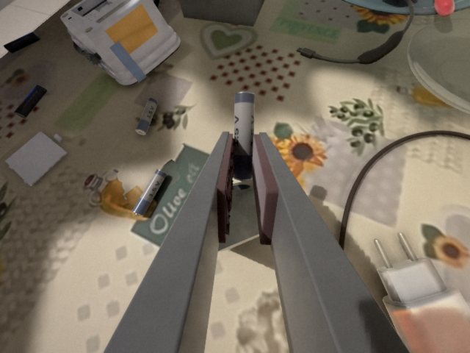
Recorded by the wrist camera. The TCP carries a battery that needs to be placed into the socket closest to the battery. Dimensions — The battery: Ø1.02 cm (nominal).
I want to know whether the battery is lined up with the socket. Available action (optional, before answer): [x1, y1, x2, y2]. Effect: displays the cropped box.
[170, 110, 290, 230]
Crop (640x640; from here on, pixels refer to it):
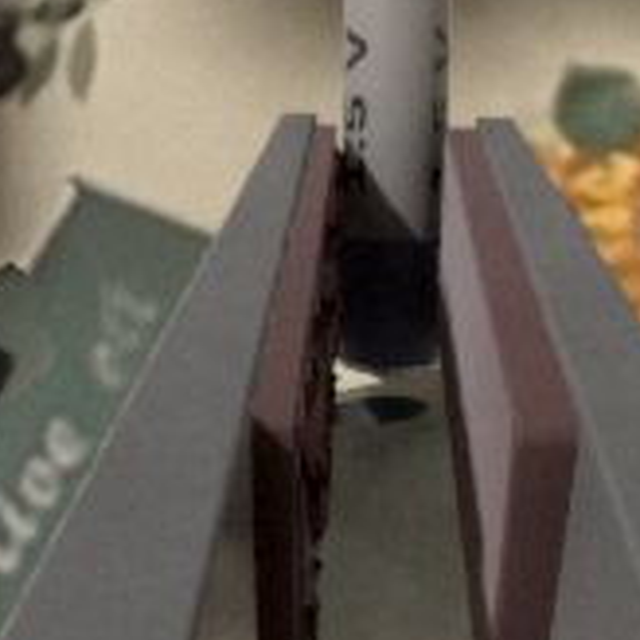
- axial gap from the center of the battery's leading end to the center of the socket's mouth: 3.4 mm
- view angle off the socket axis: 75°
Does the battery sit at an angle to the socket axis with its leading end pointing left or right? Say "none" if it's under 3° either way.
left
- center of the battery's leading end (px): x=389, y=376
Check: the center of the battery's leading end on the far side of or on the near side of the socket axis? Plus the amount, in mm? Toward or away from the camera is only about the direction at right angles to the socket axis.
0.2 mm to the near side
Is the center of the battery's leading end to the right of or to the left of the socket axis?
right
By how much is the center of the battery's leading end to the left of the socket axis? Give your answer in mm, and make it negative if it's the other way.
-2.0
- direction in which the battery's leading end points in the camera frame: [-0.01, 0.98, 0.19]
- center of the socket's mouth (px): x=372, y=410
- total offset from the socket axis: 2.0 mm
